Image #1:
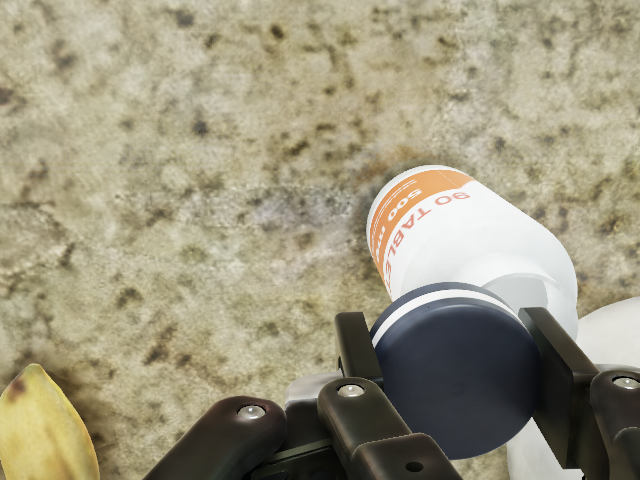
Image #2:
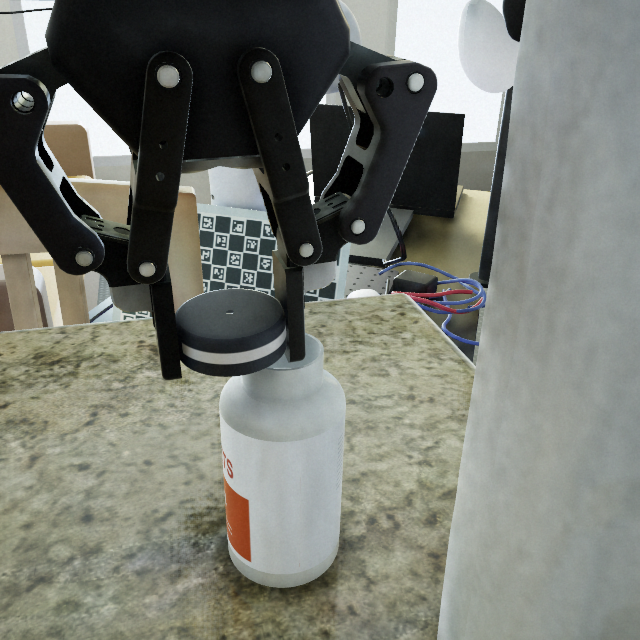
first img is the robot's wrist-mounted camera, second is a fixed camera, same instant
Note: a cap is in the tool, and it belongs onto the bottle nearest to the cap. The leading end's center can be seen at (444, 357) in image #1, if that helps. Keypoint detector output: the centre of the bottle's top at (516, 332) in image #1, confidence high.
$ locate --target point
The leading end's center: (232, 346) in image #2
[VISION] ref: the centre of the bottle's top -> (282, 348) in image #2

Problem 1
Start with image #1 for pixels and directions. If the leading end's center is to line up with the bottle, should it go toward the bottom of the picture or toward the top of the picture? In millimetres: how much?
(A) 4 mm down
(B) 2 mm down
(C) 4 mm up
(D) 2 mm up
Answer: C

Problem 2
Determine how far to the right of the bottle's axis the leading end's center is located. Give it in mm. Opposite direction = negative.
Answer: -19

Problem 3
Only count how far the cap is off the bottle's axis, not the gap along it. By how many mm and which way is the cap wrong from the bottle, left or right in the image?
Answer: 19 mm left

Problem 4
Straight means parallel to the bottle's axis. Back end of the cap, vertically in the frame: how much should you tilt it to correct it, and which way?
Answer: 2°, up

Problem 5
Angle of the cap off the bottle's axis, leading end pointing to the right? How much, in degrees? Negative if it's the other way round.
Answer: 2
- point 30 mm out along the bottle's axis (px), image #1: (565, 389)
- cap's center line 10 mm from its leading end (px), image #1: (453, 377)
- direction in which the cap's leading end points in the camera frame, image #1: [-0.03, -0.31, 0.95]
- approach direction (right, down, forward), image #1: [-0.06, -0.27, 0.96]
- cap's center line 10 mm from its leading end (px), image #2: (230, 322)
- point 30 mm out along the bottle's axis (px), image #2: (282, 276)
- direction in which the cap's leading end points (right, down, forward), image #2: [0.00, 0.87, 0.49]
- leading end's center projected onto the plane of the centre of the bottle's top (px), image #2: (233, 359)
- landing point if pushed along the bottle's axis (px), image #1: (439, 347)
